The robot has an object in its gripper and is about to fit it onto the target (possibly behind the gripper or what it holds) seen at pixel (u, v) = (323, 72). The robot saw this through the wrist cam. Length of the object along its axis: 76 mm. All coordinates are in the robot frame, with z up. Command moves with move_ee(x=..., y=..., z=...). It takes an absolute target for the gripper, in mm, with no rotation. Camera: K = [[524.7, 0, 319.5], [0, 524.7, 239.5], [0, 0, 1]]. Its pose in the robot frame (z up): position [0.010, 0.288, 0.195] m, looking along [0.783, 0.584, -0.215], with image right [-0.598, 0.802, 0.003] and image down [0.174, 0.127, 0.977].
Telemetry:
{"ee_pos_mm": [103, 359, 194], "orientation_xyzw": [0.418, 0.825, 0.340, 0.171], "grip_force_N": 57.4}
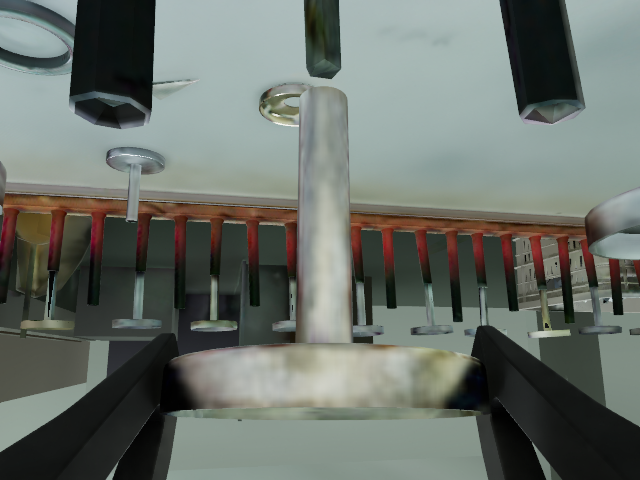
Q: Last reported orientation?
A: [0.418, 0.825, 0.340, 0.171]
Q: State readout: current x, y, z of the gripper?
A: [103, 359, 194]
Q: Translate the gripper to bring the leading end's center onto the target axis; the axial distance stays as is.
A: move_ee(x=101, y=358, z=194)
